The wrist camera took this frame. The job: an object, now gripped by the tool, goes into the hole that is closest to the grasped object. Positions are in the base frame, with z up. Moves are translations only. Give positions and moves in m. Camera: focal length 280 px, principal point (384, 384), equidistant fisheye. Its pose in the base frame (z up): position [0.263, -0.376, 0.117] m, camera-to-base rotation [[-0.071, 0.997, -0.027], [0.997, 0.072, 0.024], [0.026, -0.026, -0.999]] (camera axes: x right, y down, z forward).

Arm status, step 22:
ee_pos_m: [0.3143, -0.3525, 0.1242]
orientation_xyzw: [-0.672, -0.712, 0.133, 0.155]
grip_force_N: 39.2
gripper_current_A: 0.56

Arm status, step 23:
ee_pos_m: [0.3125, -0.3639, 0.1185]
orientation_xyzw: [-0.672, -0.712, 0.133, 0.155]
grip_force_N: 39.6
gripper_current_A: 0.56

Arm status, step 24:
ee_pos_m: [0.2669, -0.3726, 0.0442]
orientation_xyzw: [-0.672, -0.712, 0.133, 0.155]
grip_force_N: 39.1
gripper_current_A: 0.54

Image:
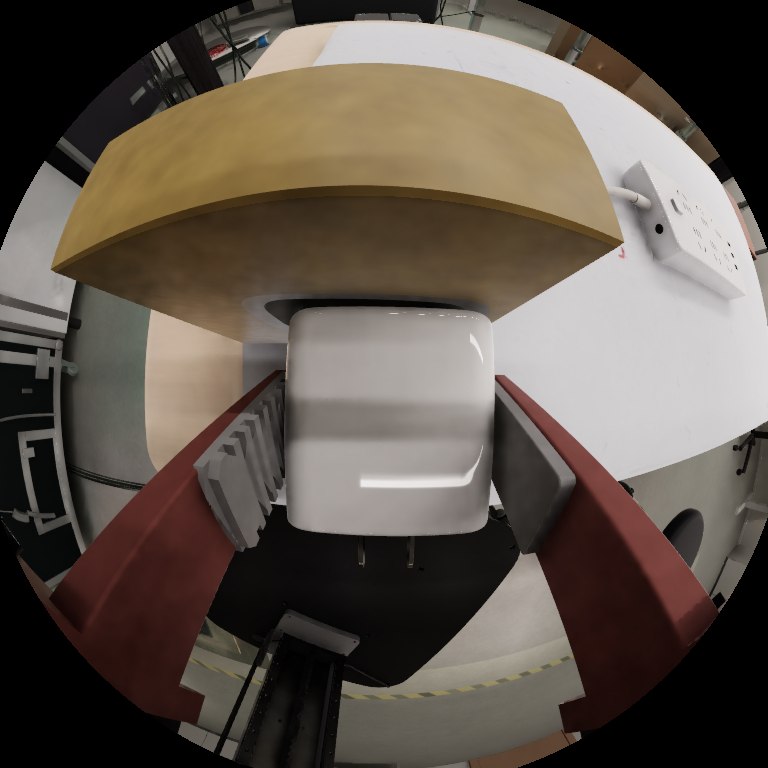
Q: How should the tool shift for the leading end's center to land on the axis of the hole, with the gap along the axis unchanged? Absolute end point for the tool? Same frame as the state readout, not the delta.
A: [0.2672, -0.3794, 0.0386]

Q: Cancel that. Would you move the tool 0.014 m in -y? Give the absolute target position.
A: [0.2669, -0.3866, 0.0442]
